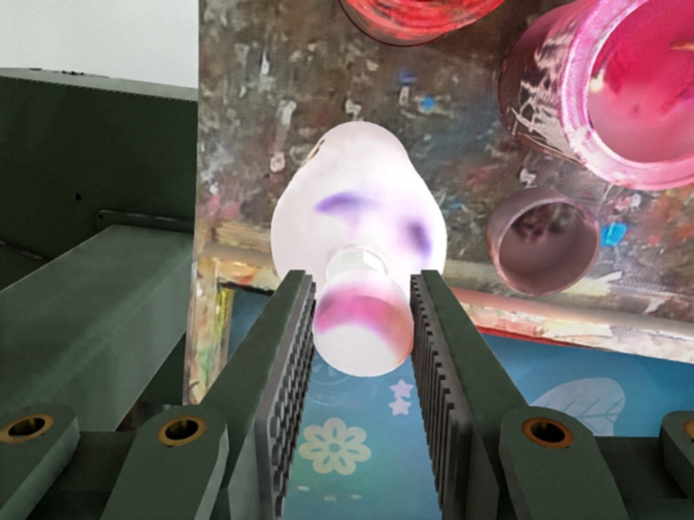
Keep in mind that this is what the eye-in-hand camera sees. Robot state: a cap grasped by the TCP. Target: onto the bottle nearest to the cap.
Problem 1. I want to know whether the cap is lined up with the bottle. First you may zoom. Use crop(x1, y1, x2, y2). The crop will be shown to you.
crop(250, 150, 490, 390)
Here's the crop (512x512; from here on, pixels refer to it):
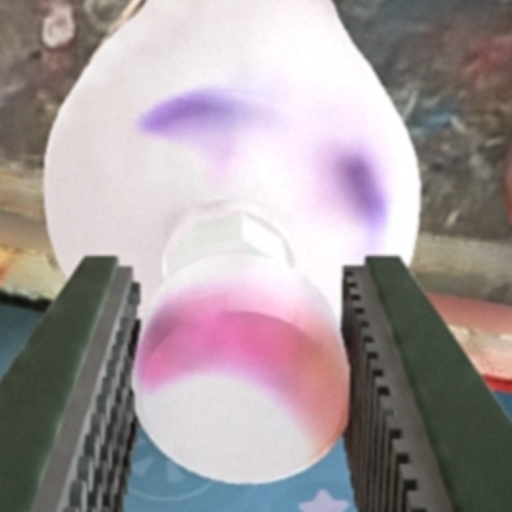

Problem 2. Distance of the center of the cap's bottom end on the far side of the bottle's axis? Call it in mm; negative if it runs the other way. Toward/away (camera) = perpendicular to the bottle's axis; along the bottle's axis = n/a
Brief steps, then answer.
Leading end at (240, 344), bottle at (227, 298)
Gap along the axis ≈ 34.1 mm
Pushed straight on, it lands at (243, 250)
Its miss has a component of 48.6 px toward the camera
Scale that way ≈ 5.39 px/mm
Offset = 48.6 / 5.39 = 9.0 mm
Final answer: -9.0

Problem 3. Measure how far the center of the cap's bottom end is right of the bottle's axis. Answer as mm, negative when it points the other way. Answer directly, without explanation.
2.2
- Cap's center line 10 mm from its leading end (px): (241, 378)
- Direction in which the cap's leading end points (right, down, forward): [0.03, -0.33, 0.94]
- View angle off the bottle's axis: 25 degrees
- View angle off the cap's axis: 25 degrees
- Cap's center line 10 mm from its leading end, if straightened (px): (239, 380)
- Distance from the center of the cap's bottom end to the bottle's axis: 9.3 mm
